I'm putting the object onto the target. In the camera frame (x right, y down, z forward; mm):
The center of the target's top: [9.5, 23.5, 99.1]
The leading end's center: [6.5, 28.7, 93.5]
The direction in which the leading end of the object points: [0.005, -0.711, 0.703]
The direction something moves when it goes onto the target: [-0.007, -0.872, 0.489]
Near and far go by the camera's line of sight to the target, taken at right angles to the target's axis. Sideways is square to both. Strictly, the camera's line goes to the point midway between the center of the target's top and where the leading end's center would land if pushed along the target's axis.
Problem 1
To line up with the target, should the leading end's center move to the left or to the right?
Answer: right
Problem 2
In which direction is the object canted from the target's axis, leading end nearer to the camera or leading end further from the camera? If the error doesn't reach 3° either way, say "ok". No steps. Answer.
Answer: further
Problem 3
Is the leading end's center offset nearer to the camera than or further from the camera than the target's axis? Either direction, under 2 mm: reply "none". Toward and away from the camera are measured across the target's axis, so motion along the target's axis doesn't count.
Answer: nearer
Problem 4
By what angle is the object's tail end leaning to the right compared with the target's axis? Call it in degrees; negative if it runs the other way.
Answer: 1
